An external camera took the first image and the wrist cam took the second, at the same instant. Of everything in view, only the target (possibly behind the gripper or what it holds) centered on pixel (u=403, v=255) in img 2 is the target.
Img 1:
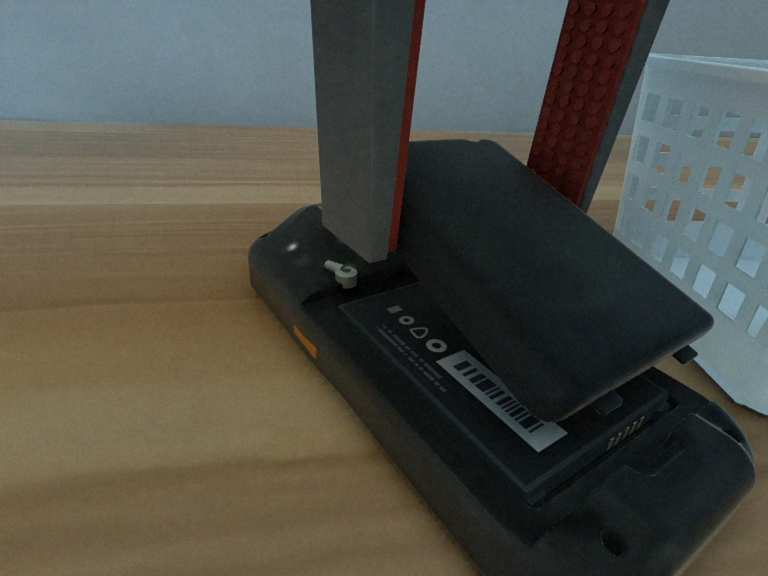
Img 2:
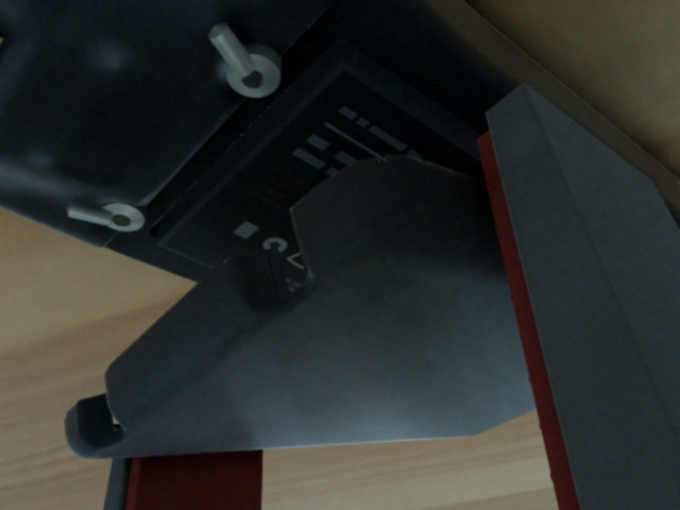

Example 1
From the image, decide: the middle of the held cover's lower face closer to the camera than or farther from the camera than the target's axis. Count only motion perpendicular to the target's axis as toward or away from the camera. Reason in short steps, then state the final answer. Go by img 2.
Img 2: leading end at [427, 340], target at [403, 255]
Img 1: leading end at [511, 248], target at [486, 344]
Let g be the gap along the axis, d the offset away from img 2's camera, and s the offset to the right in img 2
s ≈ 2.7 mm
In img 2 it looks 13.0 mm out along the axis: 0.8 g + 0.6 d - 0.01 s = 13.0
In img 1 it looks 26.0 mm out along the axis: 0.81 g - 0.57 d + 0.09 s = 26.0
Solving: g = 24.3 mm, d = -10.7 mm
Answer: Closer
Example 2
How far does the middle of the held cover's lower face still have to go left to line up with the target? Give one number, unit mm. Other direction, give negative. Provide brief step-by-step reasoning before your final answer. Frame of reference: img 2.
Leading end at [427, 340], target at [403, 255]
Gap along the axis ≈ 24.2 mm
Pushed straight on, it lands at [416, 217]
Its miss has a component of 15.6 px right
Scale that way ≈ 5.71 px/mm
Offset = 15.6 / 5.71 = 2.7 mm
Answer: 2.7
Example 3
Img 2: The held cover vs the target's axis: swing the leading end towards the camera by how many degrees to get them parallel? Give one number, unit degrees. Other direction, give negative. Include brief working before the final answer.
If it were straight, the held cover would be seen about 60° from end-on
It's seen about 72° from end-on
Its tail end leans 72 - 60 = 12° farther from the camera, so its leading end points closer to the camera
Answer: -12
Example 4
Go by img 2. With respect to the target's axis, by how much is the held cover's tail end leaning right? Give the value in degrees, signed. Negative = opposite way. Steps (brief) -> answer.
Leading end at [427, 340]
10 mm back along its center line: [449, 404]
If it were straight, that would be at [433, 402]
The difference has a component of 16.2 px right
At about 7.08 px/mm, that's 16.2 / 7.08 = 2.3 mm
Its tail end leans asin(2.3 / 10) = 13° that way, so its leading end points left
Answer: 13
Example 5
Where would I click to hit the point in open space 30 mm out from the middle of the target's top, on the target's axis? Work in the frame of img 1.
[509, 243]
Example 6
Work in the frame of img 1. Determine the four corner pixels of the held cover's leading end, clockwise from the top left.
[323, 163], [491, 151], [720, 341], [555, 447]
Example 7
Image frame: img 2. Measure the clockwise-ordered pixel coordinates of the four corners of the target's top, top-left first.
[150, 245], [341, 56], [646, 264], [439, 370]
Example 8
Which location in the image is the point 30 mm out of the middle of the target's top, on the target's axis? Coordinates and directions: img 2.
[415, 408]
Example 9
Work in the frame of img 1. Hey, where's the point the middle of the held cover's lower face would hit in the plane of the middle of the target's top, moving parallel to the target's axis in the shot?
[495, 323]
